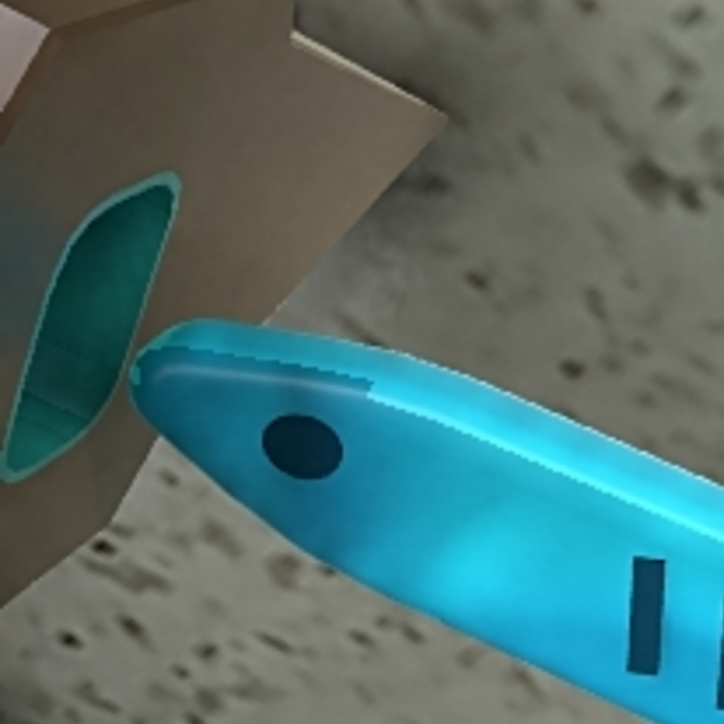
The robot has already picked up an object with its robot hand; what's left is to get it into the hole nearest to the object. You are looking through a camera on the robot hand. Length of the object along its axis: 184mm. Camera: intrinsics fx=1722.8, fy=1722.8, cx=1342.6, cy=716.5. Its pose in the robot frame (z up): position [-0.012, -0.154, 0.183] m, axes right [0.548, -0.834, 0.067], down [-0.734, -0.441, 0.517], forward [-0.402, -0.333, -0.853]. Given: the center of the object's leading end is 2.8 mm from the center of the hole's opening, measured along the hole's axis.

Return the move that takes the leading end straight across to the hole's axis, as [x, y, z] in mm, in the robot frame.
[1.1, 0.0, 1.7]
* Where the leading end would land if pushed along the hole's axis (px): (100, 333)

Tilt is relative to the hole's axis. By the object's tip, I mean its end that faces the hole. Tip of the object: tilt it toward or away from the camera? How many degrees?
Away, 2°

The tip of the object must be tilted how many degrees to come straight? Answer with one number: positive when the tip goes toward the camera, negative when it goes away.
-2°
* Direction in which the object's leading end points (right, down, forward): [-0.83, -0.43, -0.37]

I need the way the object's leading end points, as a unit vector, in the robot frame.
[0.01, 1.00, 0.04]
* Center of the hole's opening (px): (90, 329)
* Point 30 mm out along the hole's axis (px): (531, 540)

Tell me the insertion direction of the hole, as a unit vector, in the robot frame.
[0.00, 1.00, 0.00]

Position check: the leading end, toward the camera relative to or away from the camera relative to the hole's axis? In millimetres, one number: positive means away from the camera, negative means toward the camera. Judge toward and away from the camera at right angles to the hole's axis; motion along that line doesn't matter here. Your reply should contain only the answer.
2.0

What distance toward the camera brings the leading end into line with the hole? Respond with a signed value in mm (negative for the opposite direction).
2.0
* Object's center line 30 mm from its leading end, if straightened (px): (571, 559)
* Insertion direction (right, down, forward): [-0.83, -0.44, -0.33]

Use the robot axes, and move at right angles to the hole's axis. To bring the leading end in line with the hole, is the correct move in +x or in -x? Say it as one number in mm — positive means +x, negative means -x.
1.1

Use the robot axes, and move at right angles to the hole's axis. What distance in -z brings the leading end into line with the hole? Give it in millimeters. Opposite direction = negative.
-1.7
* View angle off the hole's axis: 73°
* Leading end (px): (143, 354)
